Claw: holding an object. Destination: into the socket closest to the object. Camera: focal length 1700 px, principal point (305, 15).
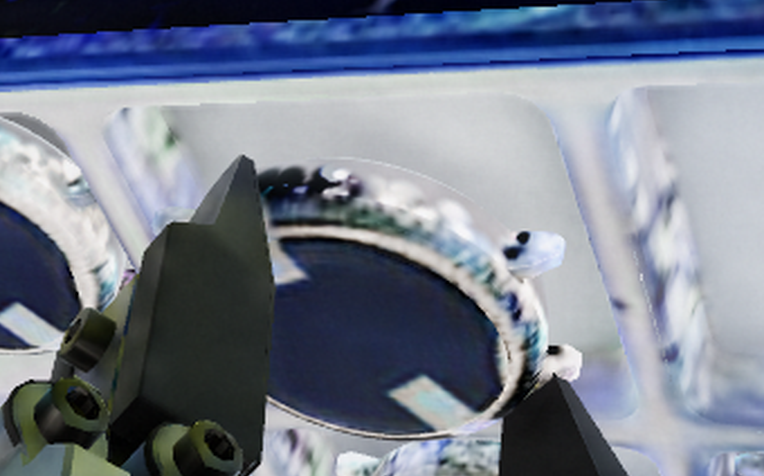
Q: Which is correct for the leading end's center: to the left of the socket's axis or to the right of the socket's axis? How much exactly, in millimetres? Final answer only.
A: 0.4 mm left
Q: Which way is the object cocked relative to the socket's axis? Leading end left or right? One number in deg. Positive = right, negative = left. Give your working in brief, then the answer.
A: Leading end at (374, 264)
10 mm back along its center line: (356, 328)
If it were straight, that would be at (355, 329)
The difference has a component of 1.4 px right
At about 8.36 px/mm, that's 1.4 / 8.36 = 0.2 mm
Its rear end leans asin(0.2 / 10) = 1° that way, so its leading end points left
Answer: -1
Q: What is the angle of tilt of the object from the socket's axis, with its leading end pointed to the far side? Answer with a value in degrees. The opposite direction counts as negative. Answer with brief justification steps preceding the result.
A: Leading end at (374, 264)
10 mm back along its center line: (356, 328)
If it were straight, that would be at (355, 329)
The difference has a component of 0.9 px to the near side
At about 4.76 px/mm, that's 0.9 / 4.76 = 0.2 mm
Its rear end leans asin(0.2 / 10) = 1° that way, so its leading end points to the far side
Answer: +1
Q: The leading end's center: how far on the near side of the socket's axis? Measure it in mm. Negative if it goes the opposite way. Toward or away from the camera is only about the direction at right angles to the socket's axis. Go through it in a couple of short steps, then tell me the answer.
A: Leading end at (374, 264), socket at (376, 270)
Gap along the axis ≈ 0.8 mm
Pushed straight in, it lands at (376, 259)
Its miss has a component of 11.0 px to the near side
Scale that way ≈ 4.79 px/mm
Offset = 11.0 / 4.79 = 2.3 mm
Answer: +2.3
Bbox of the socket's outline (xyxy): [87, 92, 647, 424]
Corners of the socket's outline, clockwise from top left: (87, 107), (545, 92), (647, 424), (249, 405)
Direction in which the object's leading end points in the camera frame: [0.25, -0.67, 0.70]
